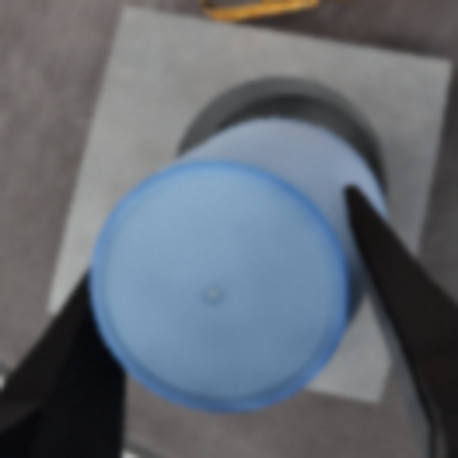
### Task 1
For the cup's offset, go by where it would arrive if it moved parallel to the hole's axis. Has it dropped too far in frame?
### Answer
Yes

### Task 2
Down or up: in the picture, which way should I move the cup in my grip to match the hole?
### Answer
up

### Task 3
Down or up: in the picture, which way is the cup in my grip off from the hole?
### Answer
down

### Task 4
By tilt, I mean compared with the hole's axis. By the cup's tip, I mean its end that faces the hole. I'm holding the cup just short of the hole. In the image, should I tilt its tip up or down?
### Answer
Down
